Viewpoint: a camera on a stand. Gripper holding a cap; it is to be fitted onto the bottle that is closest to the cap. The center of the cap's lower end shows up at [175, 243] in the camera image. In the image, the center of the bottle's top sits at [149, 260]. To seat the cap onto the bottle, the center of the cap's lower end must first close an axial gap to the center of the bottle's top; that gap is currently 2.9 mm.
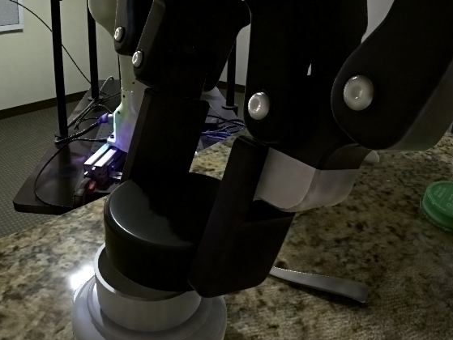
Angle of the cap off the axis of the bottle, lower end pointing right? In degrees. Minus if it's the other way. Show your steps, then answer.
Lower end at [175, 243]
10 mm back along its center line: [177, 215]
If it were straight, that would be at [176, 216]
The difference has a component of 0.9 px right
At about 3.65 px/mm, that's 0.9 / 3.65 = 0.2 mm
Its upper end leans asin(0.2 / 10) = 1° that way, so its lower end points left
=> -1
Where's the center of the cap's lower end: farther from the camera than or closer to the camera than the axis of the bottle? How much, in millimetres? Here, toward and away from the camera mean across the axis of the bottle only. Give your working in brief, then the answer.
Lower end at [175, 243], bottle at [149, 260]
Gap along the axis ≈ 2.9 mm
Pushed straight on, it lands at [174, 250]
Its miss has a component of 10.0 px farther from the camera
Scale that way ≈ 2.26 px/mm
Offset = 10.0 / 2.26 = 4.4 mm
=> farther, 4.4 mm
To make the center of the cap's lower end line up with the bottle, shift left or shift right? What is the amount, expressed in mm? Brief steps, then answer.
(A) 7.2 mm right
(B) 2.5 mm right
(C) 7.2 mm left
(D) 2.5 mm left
Lower end at [175, 243], bottle at [149, 260]
Gap along the axis ≈ 2.9 mm
Pushed straight on, it lands at [174, 250]
Its miss has a component of 25.1 px right
Scale that way ≈ 3.49 px/mm
Offset = 25.1 / 3.49 = 7.2 mm
=> C
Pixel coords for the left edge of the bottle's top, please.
[93, 257]
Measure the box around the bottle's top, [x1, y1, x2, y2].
[93, 227, 204, 301]
